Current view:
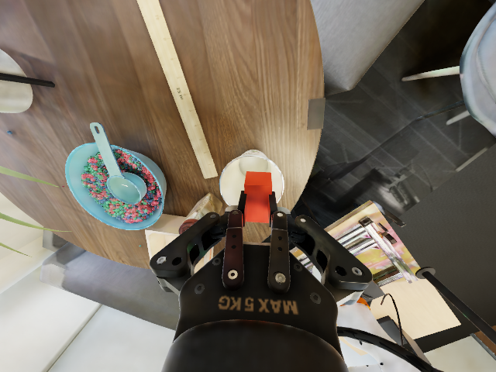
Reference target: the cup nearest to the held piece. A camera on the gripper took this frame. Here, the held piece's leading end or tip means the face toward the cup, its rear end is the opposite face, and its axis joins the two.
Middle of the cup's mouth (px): (251, 187)
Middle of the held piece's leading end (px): (258, 190)
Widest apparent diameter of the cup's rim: 62 px
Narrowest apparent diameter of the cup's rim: 56 px
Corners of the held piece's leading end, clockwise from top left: (246, 171), (271, 171), (268, 207), (247, 206)
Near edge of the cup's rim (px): (252, 156)
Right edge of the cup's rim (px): (282, 188)
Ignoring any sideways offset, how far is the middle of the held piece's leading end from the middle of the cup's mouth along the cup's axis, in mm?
Hard to tell at this size: about 4 to 26 mm. A closer look would settle it.
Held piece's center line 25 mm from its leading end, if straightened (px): (258, 200)
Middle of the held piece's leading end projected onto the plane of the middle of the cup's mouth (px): (258, 187)
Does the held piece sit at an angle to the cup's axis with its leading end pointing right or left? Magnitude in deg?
Right, 1 degree
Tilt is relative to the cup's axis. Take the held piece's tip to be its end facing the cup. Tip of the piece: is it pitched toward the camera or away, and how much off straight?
Toward, 11°
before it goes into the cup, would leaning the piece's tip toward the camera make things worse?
yes
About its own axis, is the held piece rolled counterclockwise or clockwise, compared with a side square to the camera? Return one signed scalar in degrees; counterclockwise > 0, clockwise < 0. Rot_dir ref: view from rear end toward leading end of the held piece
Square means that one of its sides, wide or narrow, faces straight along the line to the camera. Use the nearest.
1
